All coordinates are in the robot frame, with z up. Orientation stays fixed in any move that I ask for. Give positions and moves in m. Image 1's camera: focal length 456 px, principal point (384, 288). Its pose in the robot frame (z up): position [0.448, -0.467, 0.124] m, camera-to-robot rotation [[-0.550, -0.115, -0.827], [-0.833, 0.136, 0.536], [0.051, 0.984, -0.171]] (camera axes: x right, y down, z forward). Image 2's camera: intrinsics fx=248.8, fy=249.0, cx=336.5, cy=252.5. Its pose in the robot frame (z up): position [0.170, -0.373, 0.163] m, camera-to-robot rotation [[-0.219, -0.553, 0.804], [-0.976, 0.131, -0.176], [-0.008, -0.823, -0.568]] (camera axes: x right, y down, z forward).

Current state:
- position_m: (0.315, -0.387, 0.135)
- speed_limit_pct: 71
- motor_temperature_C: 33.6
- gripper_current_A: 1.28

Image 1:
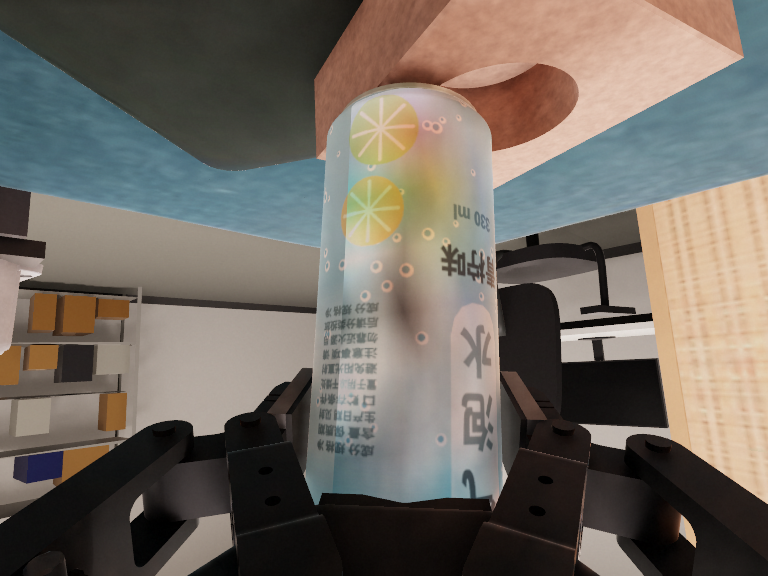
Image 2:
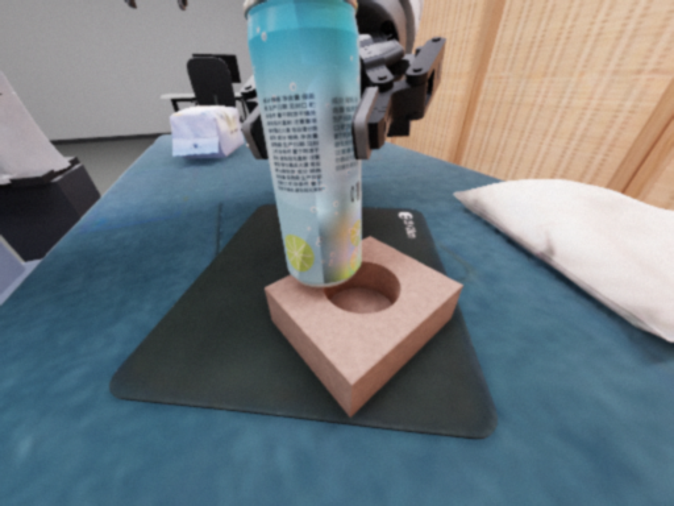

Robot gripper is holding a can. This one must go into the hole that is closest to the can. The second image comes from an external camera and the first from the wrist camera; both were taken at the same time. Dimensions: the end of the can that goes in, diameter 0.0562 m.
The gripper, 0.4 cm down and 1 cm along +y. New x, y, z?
(0.315, -0.377, 0.131)

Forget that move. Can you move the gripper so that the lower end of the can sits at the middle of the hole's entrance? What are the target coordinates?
(0.297, -0.410, 0.131)
